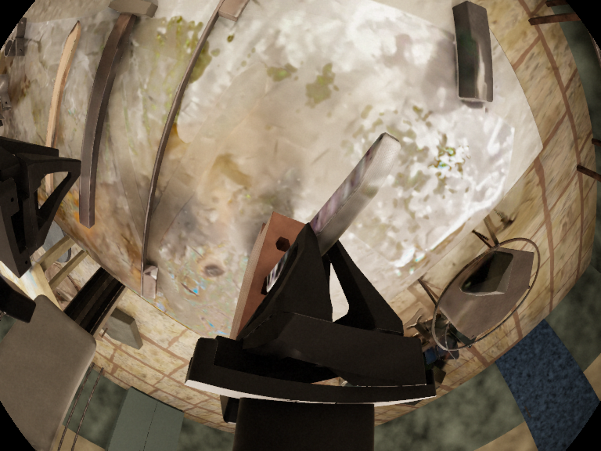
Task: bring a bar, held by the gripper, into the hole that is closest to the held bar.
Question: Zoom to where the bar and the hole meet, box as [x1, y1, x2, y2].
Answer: [240, 240, 340, 340]
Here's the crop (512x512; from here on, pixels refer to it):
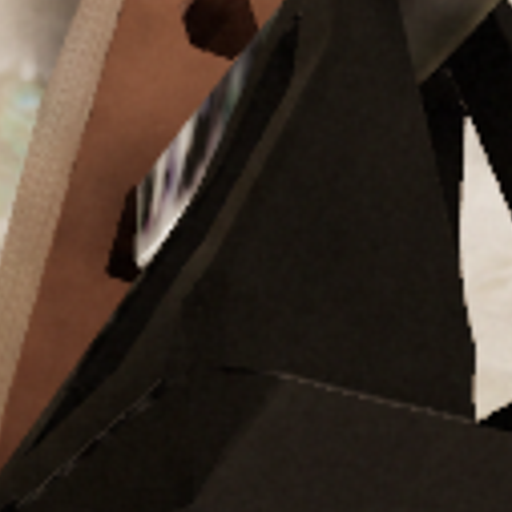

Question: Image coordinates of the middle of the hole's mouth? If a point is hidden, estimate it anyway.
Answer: (162, 243)

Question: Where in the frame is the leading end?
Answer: (177, 233)

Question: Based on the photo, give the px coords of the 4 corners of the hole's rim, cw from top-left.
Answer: (129, 182), (218, 212), (196, 303), (104, 274)

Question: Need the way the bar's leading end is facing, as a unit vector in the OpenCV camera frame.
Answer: [-0.43, 0.59, 0.69]

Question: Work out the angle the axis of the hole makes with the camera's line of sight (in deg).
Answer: 21 degrees

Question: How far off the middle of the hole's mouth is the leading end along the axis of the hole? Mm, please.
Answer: 3.5 mm

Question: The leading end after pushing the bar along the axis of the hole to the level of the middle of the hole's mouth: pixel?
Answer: (171, 238)

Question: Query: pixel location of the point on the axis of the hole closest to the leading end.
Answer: (168, 238)

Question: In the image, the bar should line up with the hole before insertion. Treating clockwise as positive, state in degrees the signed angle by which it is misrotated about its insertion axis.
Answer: -11°

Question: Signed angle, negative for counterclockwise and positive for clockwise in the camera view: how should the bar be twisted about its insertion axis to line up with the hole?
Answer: 11°

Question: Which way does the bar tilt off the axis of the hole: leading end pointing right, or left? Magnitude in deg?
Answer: Can't tell exactly from this view: somewhere between 12 degrees left and 17 degrees right. A closer look or another angle would help.

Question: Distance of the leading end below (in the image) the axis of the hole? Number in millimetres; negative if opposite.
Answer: -1.0

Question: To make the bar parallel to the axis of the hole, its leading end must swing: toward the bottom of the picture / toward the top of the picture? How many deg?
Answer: Hard to tell from this view: probably between 28 degrees up and 1 degree down. I'd look again from closer, or from another side.
